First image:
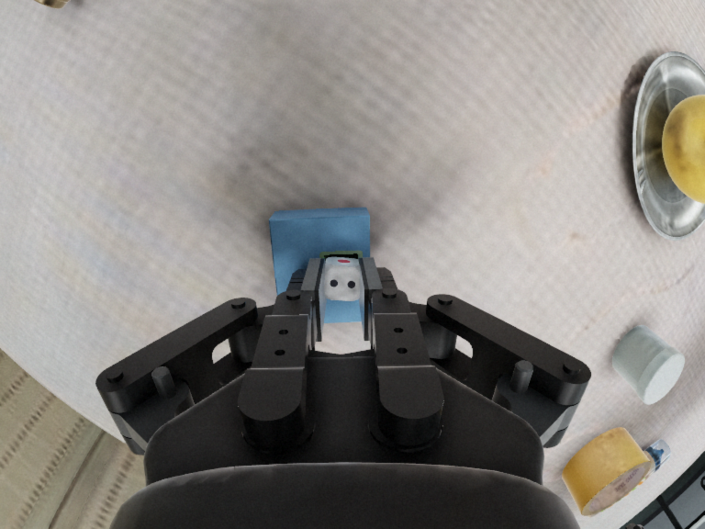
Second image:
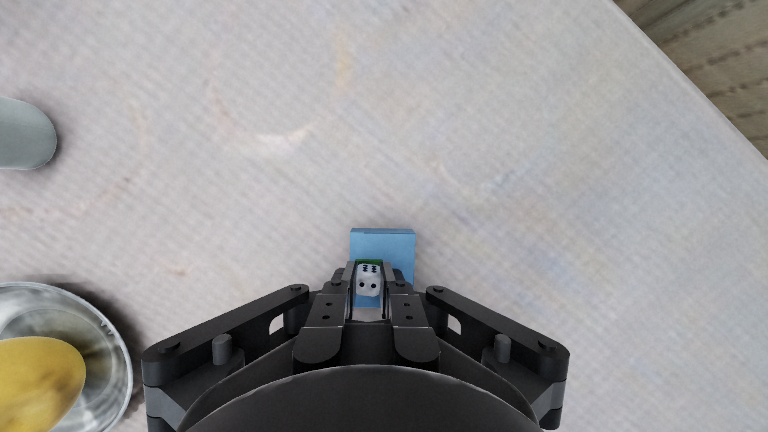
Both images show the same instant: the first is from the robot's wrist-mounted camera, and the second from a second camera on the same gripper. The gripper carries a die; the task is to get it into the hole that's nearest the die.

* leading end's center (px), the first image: [342, 273]
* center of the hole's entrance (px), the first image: [341, 270]
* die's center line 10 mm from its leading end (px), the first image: [342, 280]
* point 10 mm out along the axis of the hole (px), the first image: [342, 279]
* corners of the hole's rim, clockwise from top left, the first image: [323, 255], [359, 253], [359, 286], [325, 287]
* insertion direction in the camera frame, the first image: [-0.05, -0.36, 0.93]
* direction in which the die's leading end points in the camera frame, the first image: [-0.04, -0.27, 0.96]
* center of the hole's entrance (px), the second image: [368, 272]
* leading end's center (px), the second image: [368, 274]
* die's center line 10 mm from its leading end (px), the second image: [368, 281]
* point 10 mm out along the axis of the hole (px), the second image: [368, 278]
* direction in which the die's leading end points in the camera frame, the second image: [-0.04, -0.22, 0.98]
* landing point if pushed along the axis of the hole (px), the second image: [368, 272]
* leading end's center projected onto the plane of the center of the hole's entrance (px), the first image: [342, 271]

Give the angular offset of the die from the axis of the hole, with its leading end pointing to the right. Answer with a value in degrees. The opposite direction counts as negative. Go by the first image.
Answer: 0

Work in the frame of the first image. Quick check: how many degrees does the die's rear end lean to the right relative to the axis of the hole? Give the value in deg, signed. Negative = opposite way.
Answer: 0

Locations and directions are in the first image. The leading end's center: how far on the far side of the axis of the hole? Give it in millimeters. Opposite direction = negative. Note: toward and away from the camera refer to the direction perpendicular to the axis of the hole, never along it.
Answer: 0.0

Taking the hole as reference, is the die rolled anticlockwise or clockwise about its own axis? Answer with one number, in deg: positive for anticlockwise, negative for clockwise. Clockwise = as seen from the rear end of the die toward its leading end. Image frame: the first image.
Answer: -7

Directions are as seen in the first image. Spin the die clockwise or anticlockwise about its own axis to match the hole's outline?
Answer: anticlockwise
